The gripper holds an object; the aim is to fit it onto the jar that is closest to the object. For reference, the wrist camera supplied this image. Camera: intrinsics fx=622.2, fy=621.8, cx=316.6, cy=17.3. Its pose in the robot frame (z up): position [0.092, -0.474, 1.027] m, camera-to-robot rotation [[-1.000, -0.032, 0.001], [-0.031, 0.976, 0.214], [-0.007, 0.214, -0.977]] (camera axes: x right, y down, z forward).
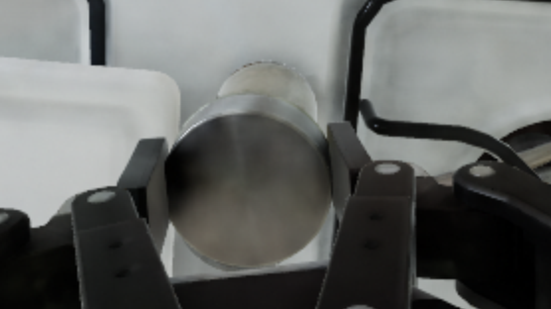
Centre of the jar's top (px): [241, 215]
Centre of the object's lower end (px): [252, 168]
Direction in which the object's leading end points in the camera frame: [0.02, -0.20, 0.98]
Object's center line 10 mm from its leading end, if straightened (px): [248, 185]
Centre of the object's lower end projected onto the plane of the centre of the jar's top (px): [253, 162]
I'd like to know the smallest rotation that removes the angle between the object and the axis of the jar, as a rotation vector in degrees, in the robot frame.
[-1, -1, 0]
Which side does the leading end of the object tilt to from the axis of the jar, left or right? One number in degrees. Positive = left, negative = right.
-1
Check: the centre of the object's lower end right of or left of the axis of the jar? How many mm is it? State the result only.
0 mm
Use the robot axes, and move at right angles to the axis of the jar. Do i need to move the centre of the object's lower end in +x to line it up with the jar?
Yes
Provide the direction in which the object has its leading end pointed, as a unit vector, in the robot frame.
[-0.01, 0.01, -1.00]
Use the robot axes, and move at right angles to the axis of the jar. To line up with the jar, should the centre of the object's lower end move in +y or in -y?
+y
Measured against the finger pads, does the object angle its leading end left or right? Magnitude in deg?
Right, 8°
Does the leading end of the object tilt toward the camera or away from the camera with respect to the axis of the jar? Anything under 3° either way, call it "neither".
neither
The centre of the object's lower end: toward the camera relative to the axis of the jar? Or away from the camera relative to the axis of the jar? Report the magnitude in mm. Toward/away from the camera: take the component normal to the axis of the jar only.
Toward, 17 mm
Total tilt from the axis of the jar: 1°
